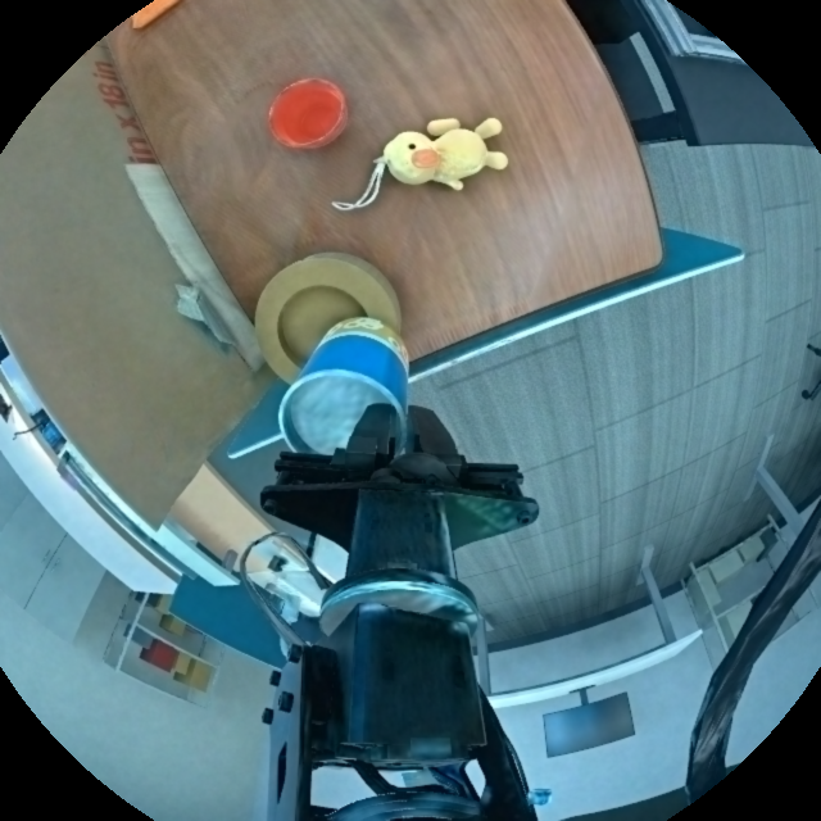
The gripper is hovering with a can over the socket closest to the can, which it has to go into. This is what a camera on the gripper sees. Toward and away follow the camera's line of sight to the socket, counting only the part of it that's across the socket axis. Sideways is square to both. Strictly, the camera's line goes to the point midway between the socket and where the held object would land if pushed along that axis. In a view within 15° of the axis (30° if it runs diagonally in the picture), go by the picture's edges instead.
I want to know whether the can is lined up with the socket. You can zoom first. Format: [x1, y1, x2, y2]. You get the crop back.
[200, 220, 520, 540]
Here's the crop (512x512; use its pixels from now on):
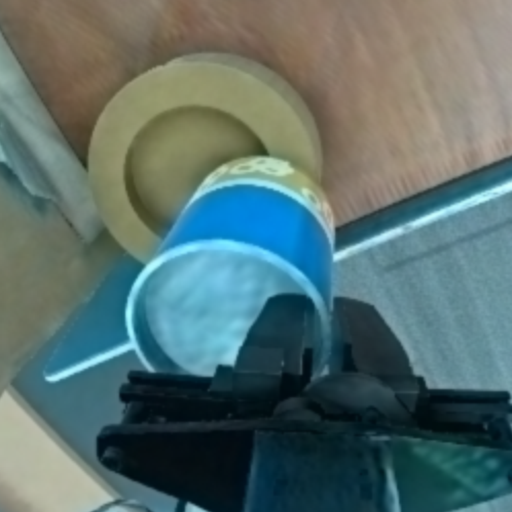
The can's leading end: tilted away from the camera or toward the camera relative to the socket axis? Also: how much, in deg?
0 degrees
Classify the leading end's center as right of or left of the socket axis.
right
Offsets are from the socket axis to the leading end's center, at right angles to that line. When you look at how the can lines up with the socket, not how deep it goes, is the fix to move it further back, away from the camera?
No
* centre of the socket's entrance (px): (196, 182)
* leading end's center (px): (261, 225)
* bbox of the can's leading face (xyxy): [190, 156, 334, 286]
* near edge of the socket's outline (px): (230, 114)
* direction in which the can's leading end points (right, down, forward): [0.02, -0.56, 0.83]
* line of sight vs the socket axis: 26 degrees
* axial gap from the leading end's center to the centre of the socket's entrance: 2.7 mm
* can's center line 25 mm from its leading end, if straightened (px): (251, 253)
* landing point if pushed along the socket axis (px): (262, 222)
